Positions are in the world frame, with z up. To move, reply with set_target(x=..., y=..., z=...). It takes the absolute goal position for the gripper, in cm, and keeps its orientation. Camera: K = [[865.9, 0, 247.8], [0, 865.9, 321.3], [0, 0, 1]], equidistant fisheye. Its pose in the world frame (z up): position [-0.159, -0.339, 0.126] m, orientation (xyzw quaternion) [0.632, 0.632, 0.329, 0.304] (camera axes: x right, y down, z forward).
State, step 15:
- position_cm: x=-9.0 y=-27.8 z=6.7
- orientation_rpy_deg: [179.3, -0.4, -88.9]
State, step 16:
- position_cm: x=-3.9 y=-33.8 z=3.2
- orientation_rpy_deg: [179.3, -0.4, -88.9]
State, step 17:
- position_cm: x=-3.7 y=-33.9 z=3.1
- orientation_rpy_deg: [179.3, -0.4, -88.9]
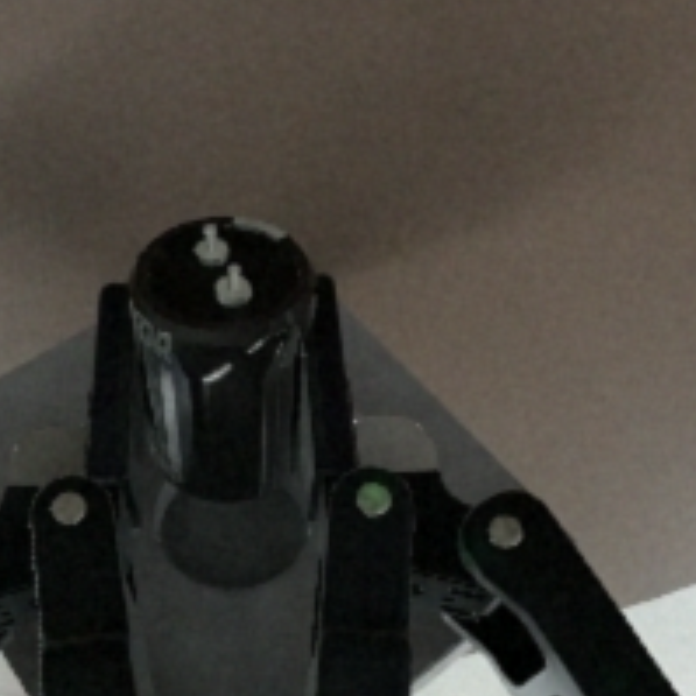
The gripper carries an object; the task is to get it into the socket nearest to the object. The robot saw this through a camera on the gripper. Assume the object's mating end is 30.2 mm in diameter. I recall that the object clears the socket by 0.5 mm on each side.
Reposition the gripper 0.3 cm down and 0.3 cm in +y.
set_target(x=-3.7, y=-33.6, z=2.8)
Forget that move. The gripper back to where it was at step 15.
set_target(x=-9.0, y=-27.8, z=6.7)
